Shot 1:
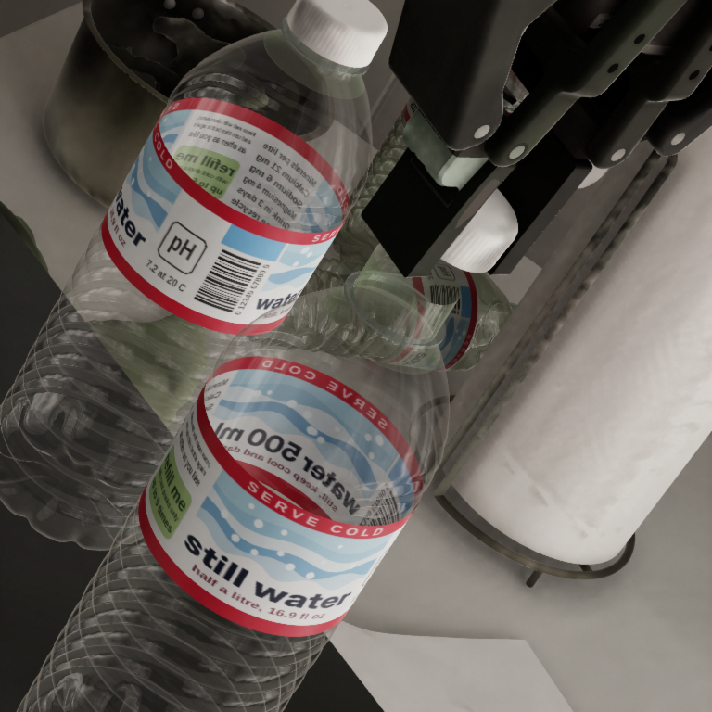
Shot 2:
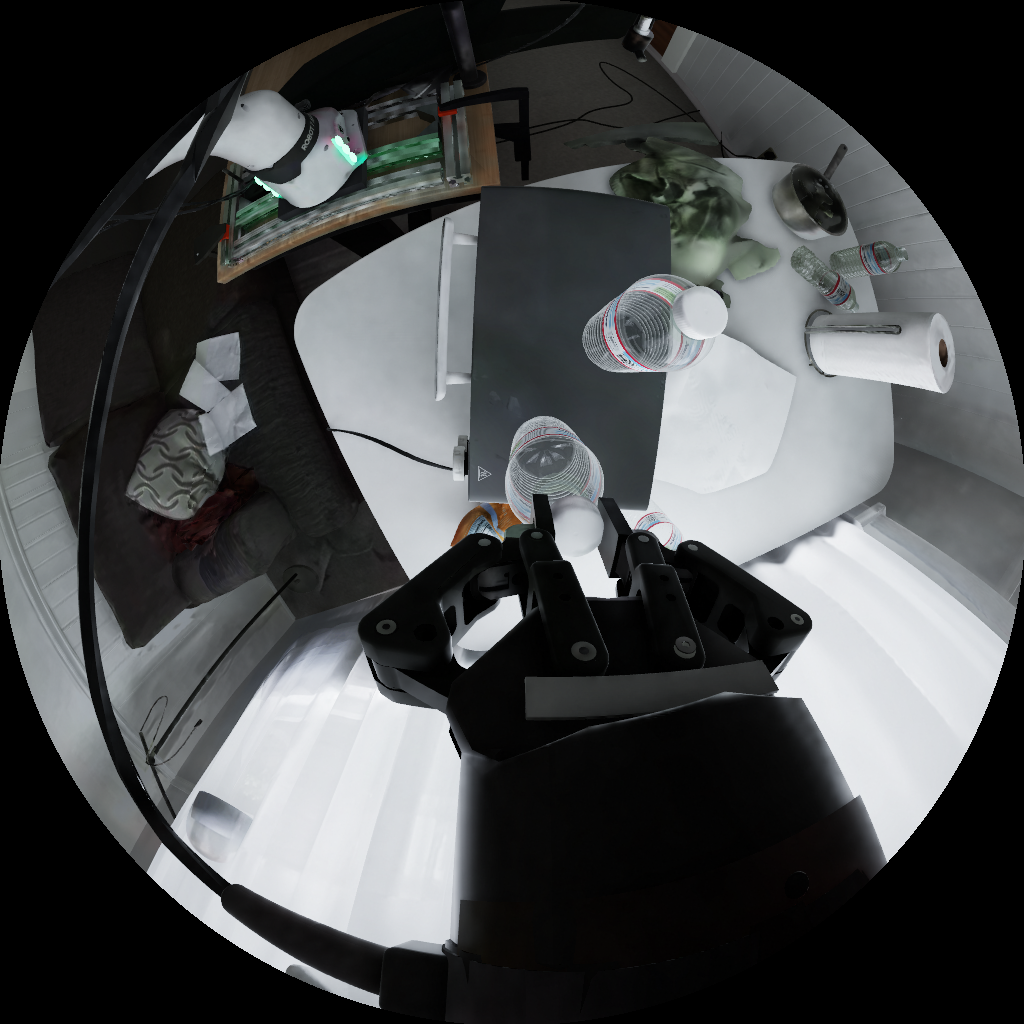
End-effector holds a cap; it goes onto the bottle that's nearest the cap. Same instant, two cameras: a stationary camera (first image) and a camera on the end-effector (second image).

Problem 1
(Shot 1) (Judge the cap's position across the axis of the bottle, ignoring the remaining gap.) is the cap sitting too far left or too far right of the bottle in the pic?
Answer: too far right

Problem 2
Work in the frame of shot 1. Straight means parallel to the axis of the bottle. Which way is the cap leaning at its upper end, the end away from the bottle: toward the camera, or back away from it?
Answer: Toward the camera

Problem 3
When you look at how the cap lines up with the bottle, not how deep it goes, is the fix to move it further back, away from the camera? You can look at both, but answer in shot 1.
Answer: No

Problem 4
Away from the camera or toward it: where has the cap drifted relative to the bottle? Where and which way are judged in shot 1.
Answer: Away from it

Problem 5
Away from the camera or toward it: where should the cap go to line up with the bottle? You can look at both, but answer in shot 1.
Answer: Toward it

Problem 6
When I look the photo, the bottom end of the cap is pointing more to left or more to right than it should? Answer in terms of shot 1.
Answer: left
